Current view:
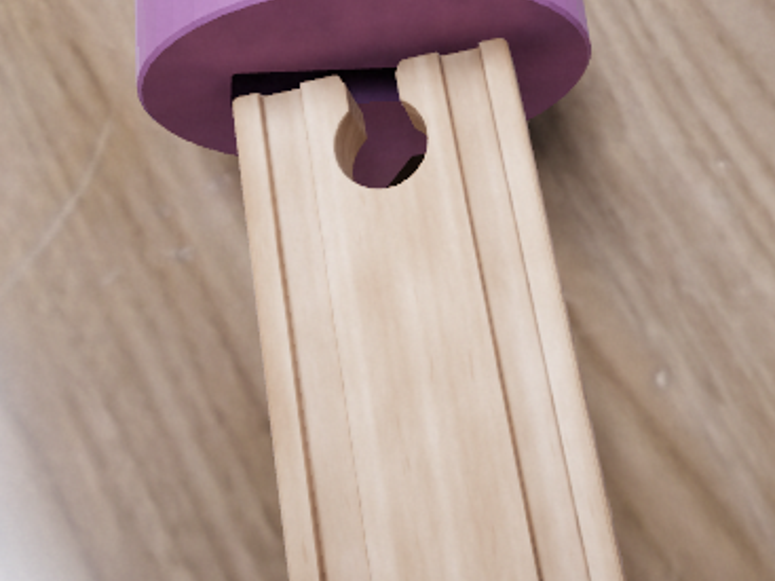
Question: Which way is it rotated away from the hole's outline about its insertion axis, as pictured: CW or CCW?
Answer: CCW

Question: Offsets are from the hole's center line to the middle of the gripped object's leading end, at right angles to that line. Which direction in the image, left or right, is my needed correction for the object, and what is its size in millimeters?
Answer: Left, 1 mm

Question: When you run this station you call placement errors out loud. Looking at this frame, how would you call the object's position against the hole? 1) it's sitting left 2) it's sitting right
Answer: 2

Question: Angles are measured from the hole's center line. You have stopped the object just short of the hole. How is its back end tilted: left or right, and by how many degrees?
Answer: Right, 4°

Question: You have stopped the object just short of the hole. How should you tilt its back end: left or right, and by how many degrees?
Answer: Left, 4°

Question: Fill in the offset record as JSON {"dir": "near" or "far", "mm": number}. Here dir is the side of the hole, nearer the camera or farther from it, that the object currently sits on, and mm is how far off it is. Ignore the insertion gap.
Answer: {"dir": "near", "mm": 5}
